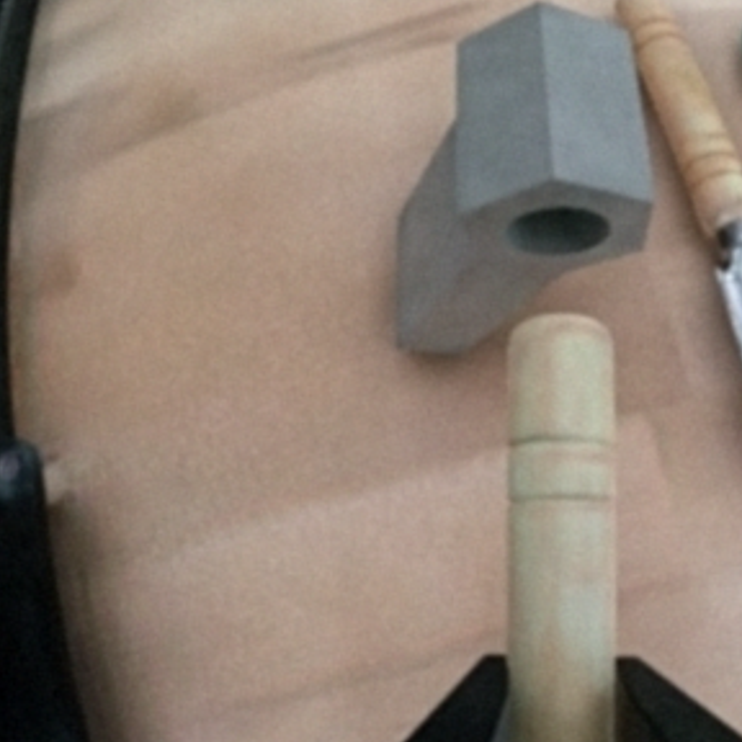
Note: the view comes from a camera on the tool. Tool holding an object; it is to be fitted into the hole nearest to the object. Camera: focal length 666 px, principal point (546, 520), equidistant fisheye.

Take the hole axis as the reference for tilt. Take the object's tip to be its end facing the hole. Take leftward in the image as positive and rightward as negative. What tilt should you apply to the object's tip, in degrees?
3.4°
